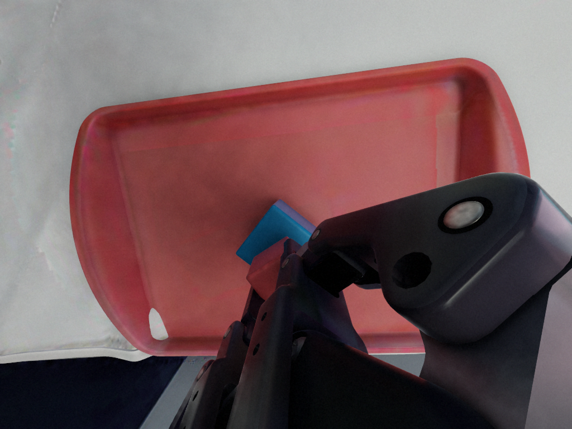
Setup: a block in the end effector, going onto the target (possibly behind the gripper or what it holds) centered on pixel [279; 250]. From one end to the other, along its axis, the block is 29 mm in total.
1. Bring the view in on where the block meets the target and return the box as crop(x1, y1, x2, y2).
crop(170, 170, 350, 350)
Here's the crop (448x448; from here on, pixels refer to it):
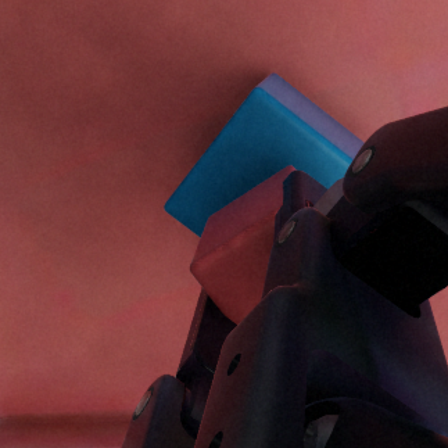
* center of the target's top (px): [271, 199]
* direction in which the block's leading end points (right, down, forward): [-0.01, -0.19, 0.98]
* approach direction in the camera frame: [0.07, -0.17, 0.98]
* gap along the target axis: 10 mm
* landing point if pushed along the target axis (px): [280, 216]
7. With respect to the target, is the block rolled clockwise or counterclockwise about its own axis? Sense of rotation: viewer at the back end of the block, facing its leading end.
clockwise
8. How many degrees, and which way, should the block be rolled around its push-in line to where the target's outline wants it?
18° counterclockwise.
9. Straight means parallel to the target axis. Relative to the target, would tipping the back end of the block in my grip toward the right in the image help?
No
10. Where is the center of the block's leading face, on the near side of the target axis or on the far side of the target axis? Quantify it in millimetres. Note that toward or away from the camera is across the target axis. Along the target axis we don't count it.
far side, 5 mm
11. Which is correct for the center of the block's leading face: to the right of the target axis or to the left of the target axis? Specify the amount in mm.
right, 4 mm
